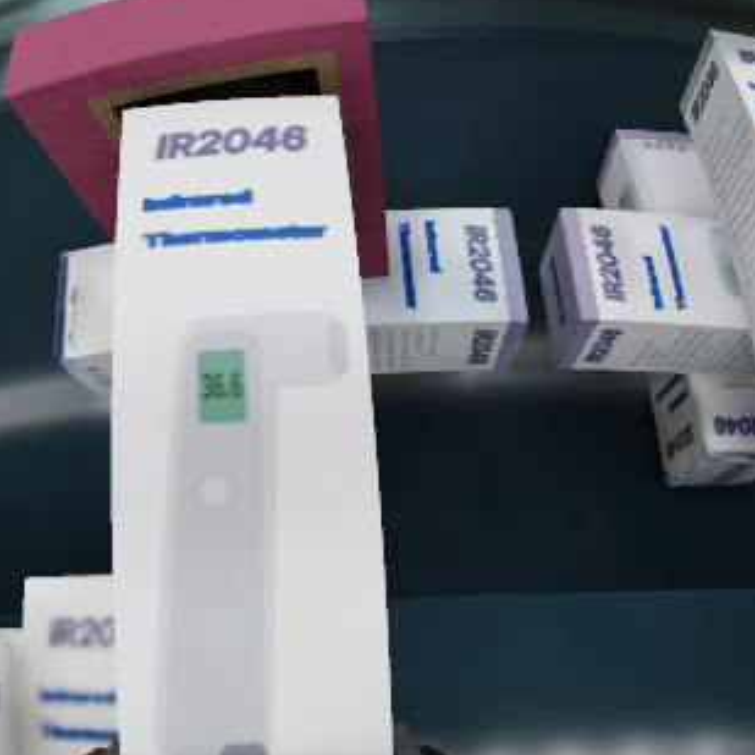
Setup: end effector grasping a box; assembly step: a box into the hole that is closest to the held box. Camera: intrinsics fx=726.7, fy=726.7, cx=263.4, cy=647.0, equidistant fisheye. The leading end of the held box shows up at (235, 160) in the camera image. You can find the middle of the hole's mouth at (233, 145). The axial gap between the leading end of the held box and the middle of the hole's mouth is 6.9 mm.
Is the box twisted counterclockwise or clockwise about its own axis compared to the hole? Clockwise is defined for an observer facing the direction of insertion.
clockwise
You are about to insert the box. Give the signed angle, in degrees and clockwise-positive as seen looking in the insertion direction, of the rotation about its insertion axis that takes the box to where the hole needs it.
-9.3°
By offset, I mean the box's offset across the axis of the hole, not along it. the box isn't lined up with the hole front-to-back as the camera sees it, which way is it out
forward, toward the camera
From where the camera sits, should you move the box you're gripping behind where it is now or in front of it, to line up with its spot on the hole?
Behind
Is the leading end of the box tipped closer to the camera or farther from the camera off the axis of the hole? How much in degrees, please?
closer, 0.4 degrees
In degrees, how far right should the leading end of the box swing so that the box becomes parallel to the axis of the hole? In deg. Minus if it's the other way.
-0.9
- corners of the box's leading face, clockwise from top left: (123, 107), (336, 93), (326, 208), (155, 218)
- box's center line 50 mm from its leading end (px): (242, 329)
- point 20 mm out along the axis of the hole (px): (237, 203)
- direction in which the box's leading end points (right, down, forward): [-0.04, -1.00, 0.03]
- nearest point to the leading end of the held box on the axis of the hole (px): (234, 164)
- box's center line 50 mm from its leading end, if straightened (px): (245, 328)
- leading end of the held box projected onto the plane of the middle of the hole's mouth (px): (234, 140)
